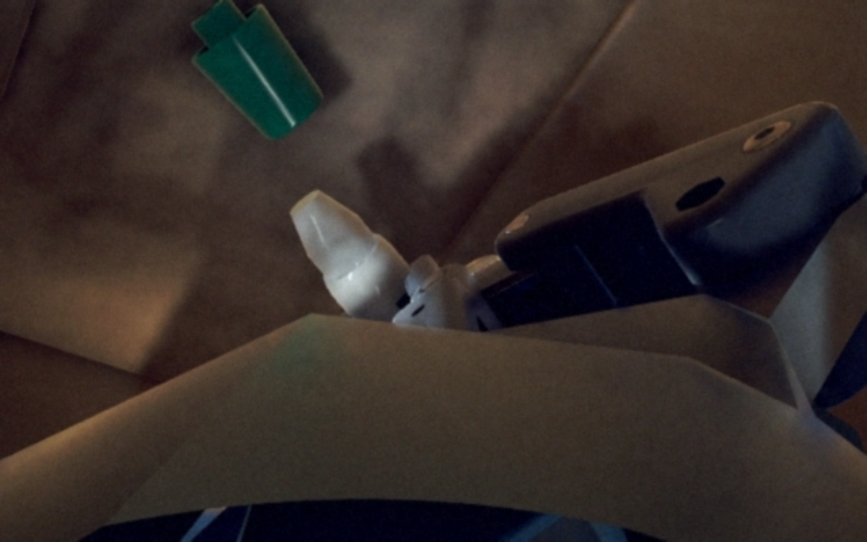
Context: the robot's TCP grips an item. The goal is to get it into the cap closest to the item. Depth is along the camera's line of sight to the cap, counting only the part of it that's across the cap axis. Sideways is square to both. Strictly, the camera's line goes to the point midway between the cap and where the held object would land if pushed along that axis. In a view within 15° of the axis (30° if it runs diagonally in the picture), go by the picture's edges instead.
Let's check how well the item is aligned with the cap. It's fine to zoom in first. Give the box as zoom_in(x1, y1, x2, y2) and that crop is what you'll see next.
zoom_in(110, 0, 450, 340)
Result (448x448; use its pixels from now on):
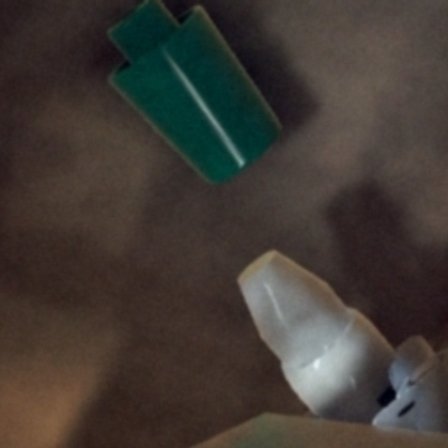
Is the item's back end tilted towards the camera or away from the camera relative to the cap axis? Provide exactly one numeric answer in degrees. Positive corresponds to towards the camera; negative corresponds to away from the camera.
6
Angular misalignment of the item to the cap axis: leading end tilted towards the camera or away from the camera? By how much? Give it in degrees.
6 degrees away
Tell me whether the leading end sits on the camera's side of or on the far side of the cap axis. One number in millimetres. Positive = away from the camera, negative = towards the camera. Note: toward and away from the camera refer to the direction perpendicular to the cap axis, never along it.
-15.5
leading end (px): (256, 265)
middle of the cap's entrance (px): (245, 154)
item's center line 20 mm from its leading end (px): (330, 353)
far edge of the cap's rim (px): (238, 147)
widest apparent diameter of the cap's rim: 84 px
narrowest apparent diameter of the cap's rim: 20 px
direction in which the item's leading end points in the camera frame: [-0.57, -0.72, -0.40]
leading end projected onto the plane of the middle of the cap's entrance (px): (210, 213)
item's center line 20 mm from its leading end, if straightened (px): (329, 348)
